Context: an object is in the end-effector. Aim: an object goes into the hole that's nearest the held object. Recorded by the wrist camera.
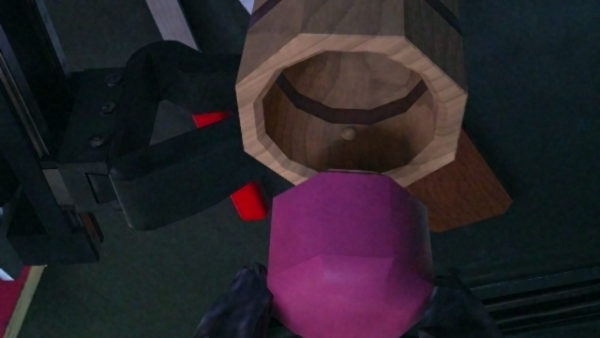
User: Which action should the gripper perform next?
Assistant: Swing the object's rear end 3 degrees left, pivoting on its leading end. Shift the object 7.3 mm closer to the camera. Then guide it straight in.
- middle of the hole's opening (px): [349, 123]
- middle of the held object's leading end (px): [346, 200]
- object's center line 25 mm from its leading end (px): [348, 324]
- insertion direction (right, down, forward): [0.09, -0.75, 0.65]
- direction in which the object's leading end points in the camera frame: [0.03, -0.78, 0.63]
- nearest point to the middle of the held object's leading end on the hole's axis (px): [346, 174]
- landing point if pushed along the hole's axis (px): [349, 150]
